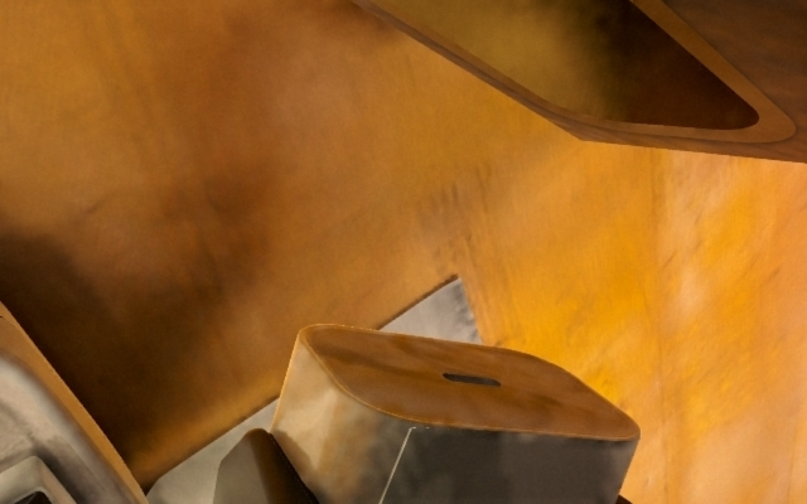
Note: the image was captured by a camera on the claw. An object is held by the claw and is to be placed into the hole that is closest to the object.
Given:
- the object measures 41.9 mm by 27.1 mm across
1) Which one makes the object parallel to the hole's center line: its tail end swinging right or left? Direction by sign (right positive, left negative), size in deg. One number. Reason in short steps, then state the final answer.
Leading end at [472, 379]
10 mm back along its center line: [448, 452]
If it were straight, that would be at [448, 458]
The difference has a component of 1.9 px left
At about 8.17 px/mm, that's 1.9 / 8.17 = 0.2 mm
Its tail end leans asin(0.2 / 10) = 1° that way, so its leading end points right
So: 1

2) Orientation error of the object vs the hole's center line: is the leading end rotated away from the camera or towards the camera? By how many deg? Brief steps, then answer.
If it were straight, the object would be seen about 94° from end-on
It's seen about 108° from end-on
Its tail end leans 108 - 94 = 14° away from the camera, so its leading end points towards the camera
So: towards, 14°

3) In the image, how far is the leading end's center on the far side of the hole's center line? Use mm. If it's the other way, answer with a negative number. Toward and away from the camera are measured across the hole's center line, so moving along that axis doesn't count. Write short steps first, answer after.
Leading end at [472, 379], hole at [572, 56]
Gap along the axis ≈ 39.3 mm
Pushed straight in, it lands at [565, 76]
Its miss has a component of 20.3 px away from the camera
Scale that way ≈ 2.5 px/mm
Offset = 20.3 / 2.5 = 8.1 mm
So: 8.1

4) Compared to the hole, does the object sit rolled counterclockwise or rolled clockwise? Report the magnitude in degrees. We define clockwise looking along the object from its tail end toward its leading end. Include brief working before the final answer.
Across its leading end, its midline runs from [316, 361] to [601, 394]
Matched to the hole, that would run from [337, 382] to [575, 377]
So it's rolled about 14° counterclockwise
So: counterclockwise, 14°
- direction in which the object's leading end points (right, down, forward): [0.29, -0.94, -0.20]
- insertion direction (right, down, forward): [0.30, -0.95, 0.04]
